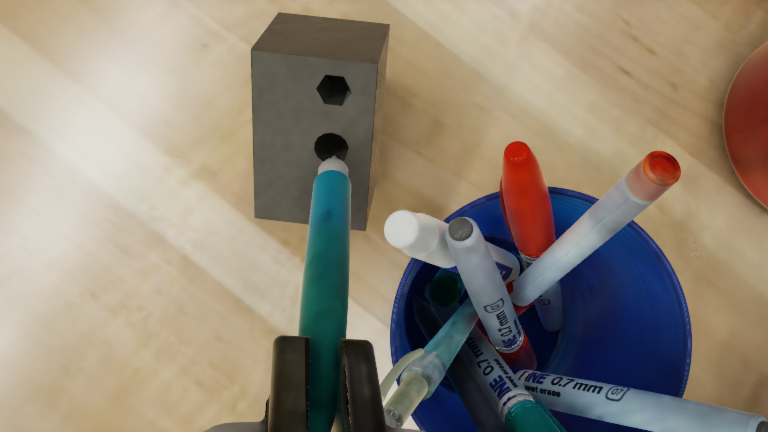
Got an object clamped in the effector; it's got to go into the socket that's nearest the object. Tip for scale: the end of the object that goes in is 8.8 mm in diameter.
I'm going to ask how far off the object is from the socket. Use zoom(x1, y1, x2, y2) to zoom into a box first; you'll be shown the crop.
zoom(260, 110, 390, 240)
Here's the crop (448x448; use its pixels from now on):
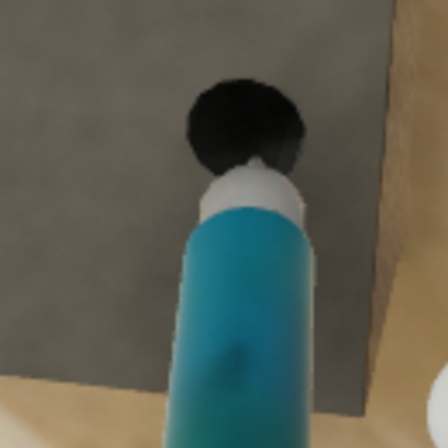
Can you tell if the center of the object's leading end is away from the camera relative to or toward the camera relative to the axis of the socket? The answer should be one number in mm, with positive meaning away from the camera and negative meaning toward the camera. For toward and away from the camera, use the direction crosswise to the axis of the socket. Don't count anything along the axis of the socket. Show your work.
Leading end at (256, 160), socket at (246, 133)
Gap along the axis ≈ 5.2 mm
Pushed straight in, it lands at (265, 133)
Its miss has a component of 6.3 px toward the camera
Scale that way ≈ 10.03 px/mm
Offset = 6.3 / 10.03 = 0.6 mm
Final answer: -0.6
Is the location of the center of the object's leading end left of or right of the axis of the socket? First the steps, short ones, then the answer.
Leading end at (256, 160), socket at (246, 133)
Gap along the axis ≈ 5.2 mm
Pushed straight in, it lands at (265, 133)
Its miss has a component of 18.3 px right
Scale that way ≈ 11.42 px/mm
Offset = 18.3 / 11.42 = 1.6 mm
Final answer: right
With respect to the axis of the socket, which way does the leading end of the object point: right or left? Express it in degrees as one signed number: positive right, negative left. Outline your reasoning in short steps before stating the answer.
Leading end at (256, 160)
30 mm back along its center line: (242, 373)
If it were straight, that would be at (195, 341)
The difference has a component of 54.9 px right
At about 13.15 px/mm, that's 54.9 / 13.15 = 4.2 mm
Its back end leans asin(4.2 / 30) = 8° that way, so its leading end points left
Final answer: -8
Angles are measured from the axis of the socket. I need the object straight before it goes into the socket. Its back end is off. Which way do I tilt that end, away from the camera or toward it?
Toward the camera.
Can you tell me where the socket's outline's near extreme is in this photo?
(263, 82)
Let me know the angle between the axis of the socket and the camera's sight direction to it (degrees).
28°
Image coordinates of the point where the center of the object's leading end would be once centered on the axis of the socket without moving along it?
(236, 160)
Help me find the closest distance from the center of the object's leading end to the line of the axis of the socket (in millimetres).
1.7 mm
